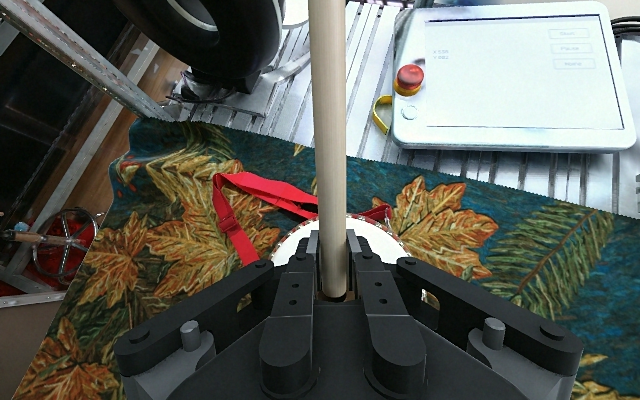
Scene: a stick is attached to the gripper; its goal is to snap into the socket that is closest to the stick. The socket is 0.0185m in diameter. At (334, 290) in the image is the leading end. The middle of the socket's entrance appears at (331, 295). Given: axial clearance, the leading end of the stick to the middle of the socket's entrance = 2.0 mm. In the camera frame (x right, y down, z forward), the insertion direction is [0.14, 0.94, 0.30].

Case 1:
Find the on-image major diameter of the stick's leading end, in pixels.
24 px
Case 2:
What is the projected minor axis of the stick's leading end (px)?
16 px
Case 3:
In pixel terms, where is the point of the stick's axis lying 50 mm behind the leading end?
(332, 217)
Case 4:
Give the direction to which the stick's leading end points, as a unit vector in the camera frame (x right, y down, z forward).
[0.04, 0.95, 0.32]
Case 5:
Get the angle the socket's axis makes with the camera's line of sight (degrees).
50°
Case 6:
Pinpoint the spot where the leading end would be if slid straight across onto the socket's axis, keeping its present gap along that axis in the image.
(331, 293)
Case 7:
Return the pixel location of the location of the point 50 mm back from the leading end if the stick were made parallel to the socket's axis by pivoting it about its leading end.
(323, 217)
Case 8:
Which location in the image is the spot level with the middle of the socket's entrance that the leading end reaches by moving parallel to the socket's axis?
(334, 293)
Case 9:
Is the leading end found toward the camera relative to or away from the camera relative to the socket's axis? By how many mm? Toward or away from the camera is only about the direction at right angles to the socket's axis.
away, 2.1 mm
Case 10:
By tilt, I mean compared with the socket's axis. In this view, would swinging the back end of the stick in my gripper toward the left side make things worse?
No
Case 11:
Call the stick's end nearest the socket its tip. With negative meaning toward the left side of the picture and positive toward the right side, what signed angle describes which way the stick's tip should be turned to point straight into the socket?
+6°
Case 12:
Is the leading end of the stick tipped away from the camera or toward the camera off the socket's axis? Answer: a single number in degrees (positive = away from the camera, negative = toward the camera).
1
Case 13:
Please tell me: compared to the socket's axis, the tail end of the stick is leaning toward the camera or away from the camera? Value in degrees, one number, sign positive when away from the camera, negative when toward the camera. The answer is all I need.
-1
